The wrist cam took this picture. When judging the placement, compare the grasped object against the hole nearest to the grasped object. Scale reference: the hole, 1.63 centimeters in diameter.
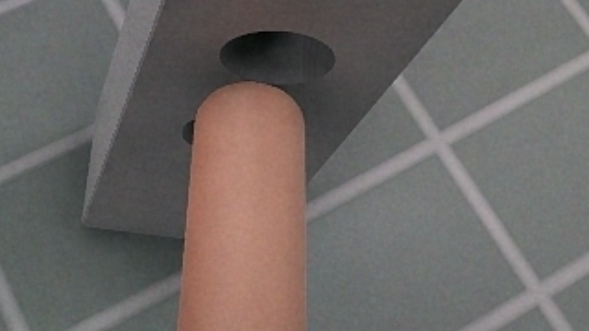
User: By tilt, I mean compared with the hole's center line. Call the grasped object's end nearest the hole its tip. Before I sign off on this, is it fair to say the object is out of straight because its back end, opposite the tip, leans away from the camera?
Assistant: No
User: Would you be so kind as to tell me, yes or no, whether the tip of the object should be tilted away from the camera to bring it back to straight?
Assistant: No
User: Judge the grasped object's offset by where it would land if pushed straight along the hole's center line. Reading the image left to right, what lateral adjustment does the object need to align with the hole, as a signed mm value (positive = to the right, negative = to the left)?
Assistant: +3.5 mm
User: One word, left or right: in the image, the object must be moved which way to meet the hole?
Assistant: right
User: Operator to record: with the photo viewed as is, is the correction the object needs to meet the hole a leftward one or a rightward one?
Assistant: Rightward
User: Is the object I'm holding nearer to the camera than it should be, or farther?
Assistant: It's farther than it should be.
